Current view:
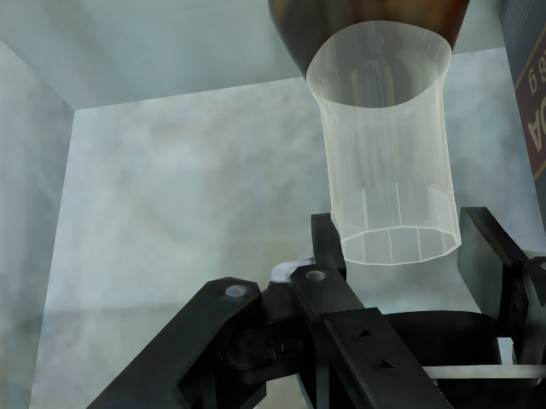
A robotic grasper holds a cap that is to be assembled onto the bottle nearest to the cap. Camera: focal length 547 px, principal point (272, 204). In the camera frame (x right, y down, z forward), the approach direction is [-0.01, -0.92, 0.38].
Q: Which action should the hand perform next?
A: Shift the cap 3 mm left and 3 mm closer to the camera. Then push it straight on.
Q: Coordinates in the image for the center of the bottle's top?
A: (395, 247)
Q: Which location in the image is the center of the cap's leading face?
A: (413, 325)
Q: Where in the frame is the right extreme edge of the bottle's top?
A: (461, 242)
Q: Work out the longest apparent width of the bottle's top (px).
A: 129 px
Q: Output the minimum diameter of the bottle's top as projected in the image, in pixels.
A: 38 px
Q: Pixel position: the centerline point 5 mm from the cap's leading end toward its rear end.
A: (415, 344)
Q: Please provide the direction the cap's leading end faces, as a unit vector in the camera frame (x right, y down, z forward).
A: [-0.02, -0.93, 0.38]
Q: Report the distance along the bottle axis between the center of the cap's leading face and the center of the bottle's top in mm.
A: 21 mm
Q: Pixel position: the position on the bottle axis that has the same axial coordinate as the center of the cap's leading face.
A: (403, 324)
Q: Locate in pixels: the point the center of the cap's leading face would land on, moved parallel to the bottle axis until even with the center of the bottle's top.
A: (405, 249)
